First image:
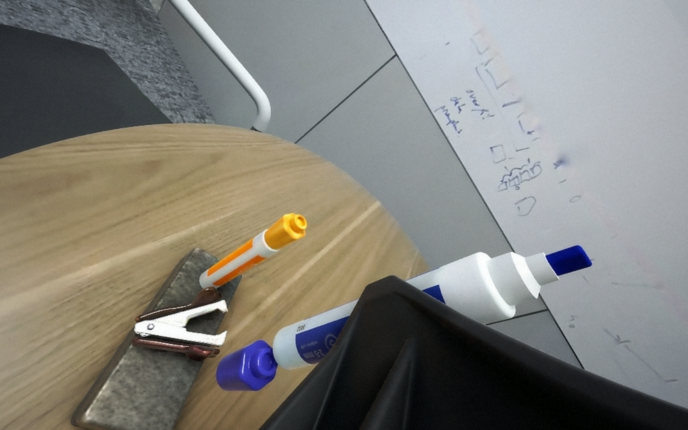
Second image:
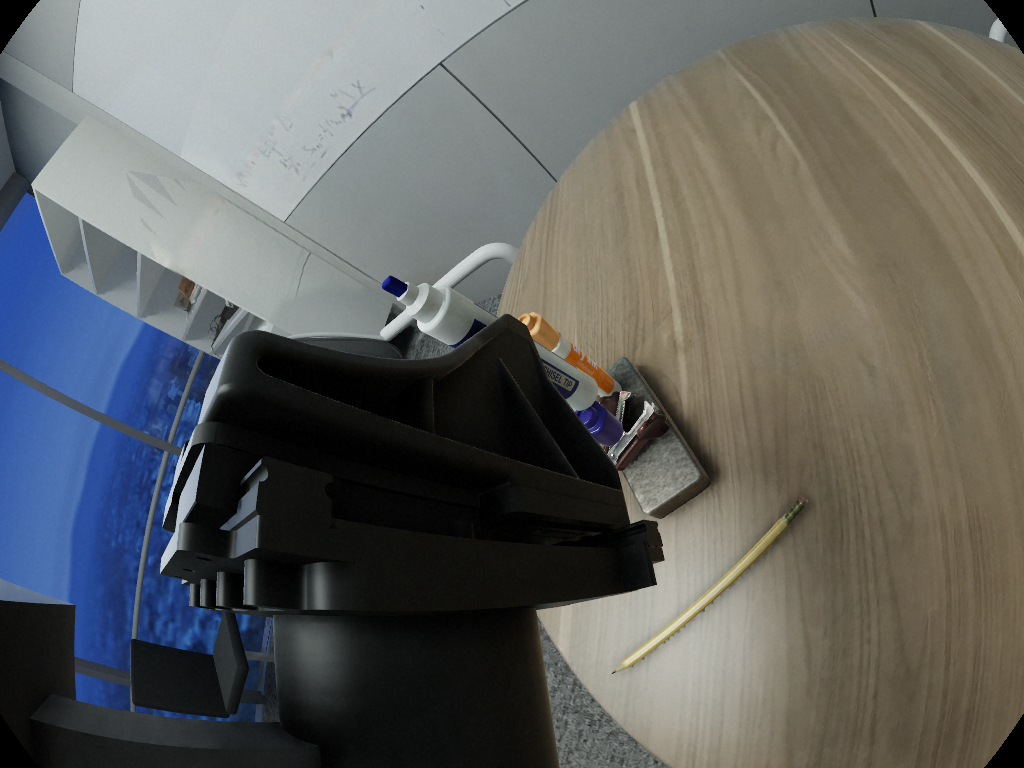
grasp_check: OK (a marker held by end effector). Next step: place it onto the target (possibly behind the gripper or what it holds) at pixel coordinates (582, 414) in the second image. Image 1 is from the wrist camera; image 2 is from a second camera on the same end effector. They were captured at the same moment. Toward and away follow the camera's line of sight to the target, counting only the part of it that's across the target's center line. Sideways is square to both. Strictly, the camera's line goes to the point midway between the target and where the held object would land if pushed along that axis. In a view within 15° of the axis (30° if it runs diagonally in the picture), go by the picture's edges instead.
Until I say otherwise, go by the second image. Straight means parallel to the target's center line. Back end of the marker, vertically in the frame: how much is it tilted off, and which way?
3.5°, down

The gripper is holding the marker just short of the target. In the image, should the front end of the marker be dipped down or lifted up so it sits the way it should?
down

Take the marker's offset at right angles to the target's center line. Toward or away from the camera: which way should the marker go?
Toward the camera

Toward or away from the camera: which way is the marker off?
Away from the camera

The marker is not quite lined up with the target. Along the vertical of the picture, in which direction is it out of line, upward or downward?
Upward

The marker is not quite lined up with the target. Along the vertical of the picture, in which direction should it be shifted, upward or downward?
Downward
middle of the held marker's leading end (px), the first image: [289, 347]
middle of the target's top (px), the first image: [268, 361]
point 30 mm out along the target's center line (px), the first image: [317, 347]
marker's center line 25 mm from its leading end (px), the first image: [326, 335]
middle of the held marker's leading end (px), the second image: [582, 393]
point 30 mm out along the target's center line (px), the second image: [546, 391]
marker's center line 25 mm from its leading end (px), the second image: [551, 375]
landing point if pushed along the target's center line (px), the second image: [586, 396]
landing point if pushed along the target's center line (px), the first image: [284, 349]
